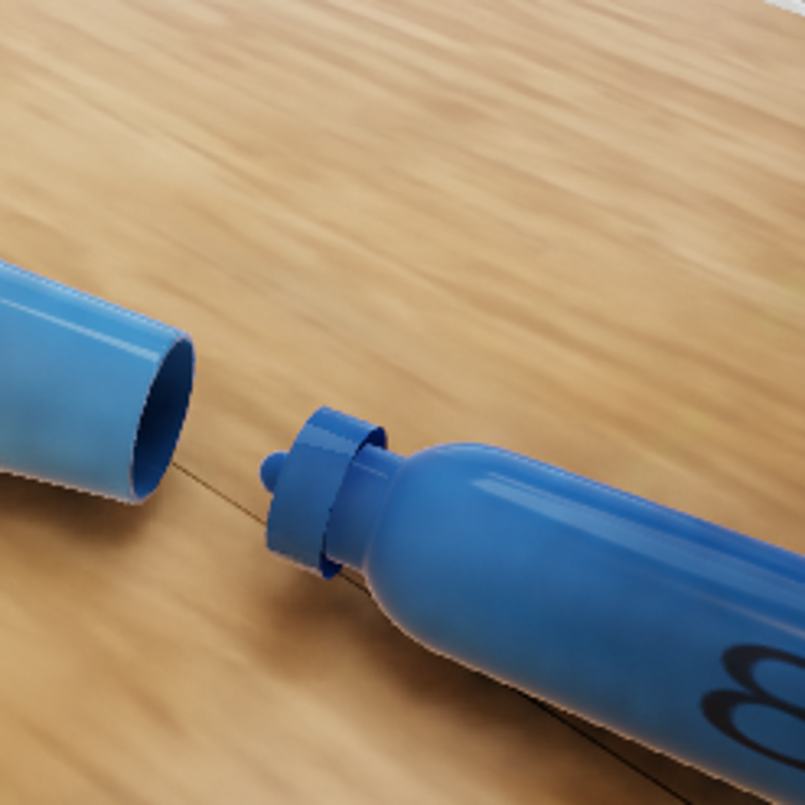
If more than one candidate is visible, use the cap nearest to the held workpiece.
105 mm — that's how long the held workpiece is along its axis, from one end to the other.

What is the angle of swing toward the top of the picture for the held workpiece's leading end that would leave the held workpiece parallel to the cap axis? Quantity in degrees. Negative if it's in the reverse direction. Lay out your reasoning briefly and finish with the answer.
Leading end at (261,465)
30 mm back along its center line: (622,610)
If it were straight, that would be at (632,584)
The difference has a component of 27.5 px toward the bottom of the picture
At about 13.25 px/mm, that's 27.5 / 13.25 = 2.1 mm
Its tail end leans asin(2.1 / 30) = 4° that way, so its leading end points toward the top of the picture
Final answer: -4
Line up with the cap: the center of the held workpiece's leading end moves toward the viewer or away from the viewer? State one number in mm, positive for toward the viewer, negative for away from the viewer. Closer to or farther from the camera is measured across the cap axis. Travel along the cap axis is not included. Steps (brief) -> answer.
Leading end at (261,465), cap at (163,418)
Gap along the axis ≈ 9.5 mm
Pushed straight in, it lands at (154,431)
Its miss has a component of 5.2 px toward the viewer
Scale that way ≈ 3.08 px/mm
Offset = 5.2 / 3.08 = 1.7 mm
Final answer: -1.7
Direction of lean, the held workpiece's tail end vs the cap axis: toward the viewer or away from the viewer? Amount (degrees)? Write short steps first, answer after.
If it were straight, the held workpiece would be seen about 78° from end-on
It's seen about 74° from end-on
Its tail end leans 78 - 74 = 4° toward the viewer, so its leading end points away from the viewer
Final answer: toward, 4 deg
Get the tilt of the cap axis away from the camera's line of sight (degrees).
75 deg
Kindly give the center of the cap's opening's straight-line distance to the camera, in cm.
17.0 cm
